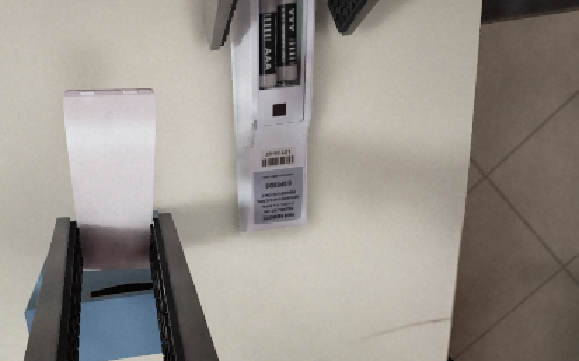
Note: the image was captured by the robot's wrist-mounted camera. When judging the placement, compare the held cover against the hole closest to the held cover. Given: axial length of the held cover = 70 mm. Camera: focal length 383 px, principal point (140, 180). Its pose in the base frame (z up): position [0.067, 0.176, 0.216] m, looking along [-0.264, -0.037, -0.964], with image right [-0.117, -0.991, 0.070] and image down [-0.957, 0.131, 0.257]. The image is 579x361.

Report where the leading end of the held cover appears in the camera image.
(116, 267)
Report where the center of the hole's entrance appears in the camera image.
(126, 288)
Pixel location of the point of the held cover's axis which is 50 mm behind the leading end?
(111, 154)
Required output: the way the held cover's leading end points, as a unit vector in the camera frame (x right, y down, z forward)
[-0.01, 0.82, 0.57]
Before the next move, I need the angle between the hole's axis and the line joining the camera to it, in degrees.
59°
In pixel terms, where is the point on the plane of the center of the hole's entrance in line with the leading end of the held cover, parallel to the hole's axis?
(119, 288)
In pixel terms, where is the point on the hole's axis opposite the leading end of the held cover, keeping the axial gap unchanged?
(123, 267)
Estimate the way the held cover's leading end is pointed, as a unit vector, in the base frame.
[-0.94, 0.09, -0.34]
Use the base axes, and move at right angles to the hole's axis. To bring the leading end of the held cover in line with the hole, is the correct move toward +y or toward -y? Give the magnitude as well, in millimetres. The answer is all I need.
-y, 2.8 mm
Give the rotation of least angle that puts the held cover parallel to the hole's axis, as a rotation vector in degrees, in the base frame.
[0, 20, 5]
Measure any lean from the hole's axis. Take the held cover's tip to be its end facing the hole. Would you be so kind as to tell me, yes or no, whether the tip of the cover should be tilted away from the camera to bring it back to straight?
No
